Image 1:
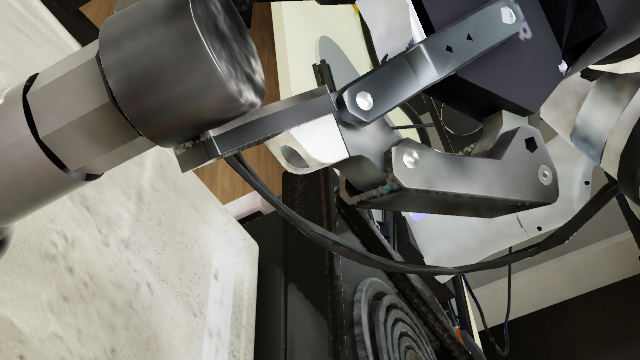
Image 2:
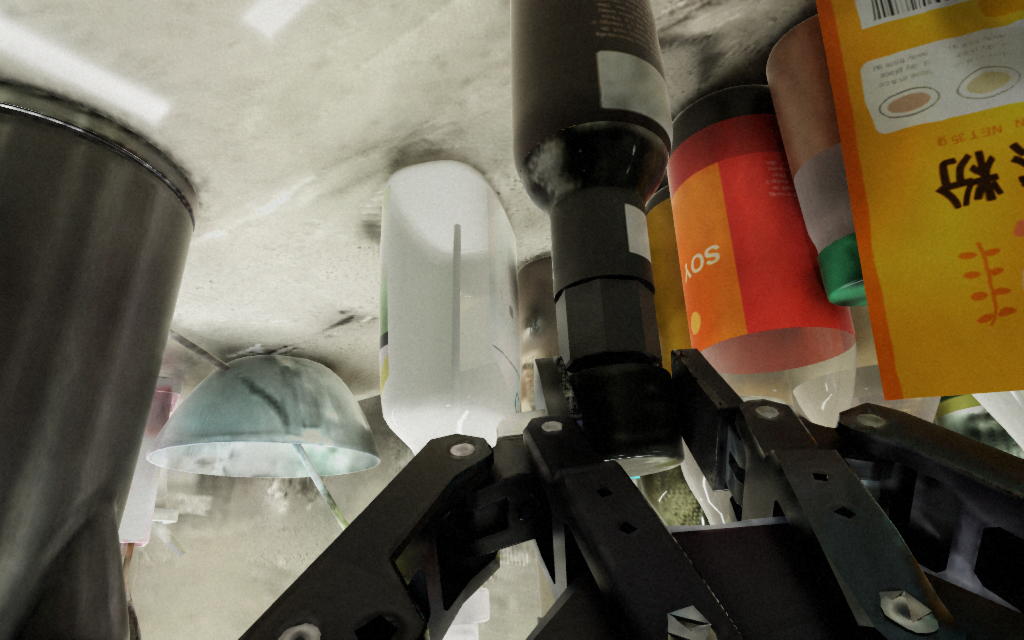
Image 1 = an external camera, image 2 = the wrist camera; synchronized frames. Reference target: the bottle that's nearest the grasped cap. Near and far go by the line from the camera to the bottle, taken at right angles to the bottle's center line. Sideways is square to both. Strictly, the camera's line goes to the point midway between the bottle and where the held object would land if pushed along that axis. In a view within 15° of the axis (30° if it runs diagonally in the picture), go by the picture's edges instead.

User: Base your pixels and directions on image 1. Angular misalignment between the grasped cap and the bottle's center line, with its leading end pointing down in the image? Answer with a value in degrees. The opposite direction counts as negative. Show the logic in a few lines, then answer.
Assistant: Leading end at (143, 83)
20 mm back along its center line: (216, 48)
If it were straight, that would be at (213, 44)
The difference has a component of 4.2 px down in the image
At about 4.53 px/mm, that's 4.2 / 4.53 = 0.9 mm
Its back end leans asin(0.9 / 20) = 3° that way, so its leading end points up in the image
So: -3
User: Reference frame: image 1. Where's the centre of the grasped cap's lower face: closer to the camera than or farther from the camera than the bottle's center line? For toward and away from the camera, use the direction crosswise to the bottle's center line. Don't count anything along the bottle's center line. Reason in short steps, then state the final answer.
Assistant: Image 1: leading end at (143, 83), bottle at (136, 88)
Image 2: leading end at (611, 382), bottle at (610, 365)
Let g be the gap along the axis, d the offset away from image 1's camera, and s the offset downward in image 1
s ≈ -0.3 mm
In image 1 it looks 2.0 mm out along the axis: 0.89 g + 0.45 d = 2.0
In image 2 it looks 4.9 mm out along the axis: 0.96 g - 0.29 d - 0.02 s = 4.9
Solving: g = 4.0 mm, d = -3.5 mm
So: closer
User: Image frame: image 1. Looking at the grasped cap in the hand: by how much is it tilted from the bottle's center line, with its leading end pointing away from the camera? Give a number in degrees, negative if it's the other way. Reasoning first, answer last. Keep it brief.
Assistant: If it were straight, the grasped cap would be seen about 64° from end-on
It's seen about 65° from end-on
Its back end leans 65 - 64 = 1° farther from the camera, so its leading end points closer to the camera
So: -1
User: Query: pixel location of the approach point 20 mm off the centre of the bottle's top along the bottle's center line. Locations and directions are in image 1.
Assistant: (205, 51)
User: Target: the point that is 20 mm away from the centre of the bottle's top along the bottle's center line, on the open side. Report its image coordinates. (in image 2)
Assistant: (617, 436)
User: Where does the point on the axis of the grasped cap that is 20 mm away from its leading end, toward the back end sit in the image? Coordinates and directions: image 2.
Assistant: (622, 452)
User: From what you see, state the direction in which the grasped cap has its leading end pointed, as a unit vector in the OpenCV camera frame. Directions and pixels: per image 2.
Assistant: [-0.08, -0.91, 0.40]
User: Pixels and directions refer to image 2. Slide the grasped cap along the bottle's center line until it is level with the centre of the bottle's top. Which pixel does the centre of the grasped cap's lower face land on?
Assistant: (610, 369)
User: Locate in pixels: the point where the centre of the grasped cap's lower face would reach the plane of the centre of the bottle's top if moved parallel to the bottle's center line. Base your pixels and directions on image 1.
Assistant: (129, 90)
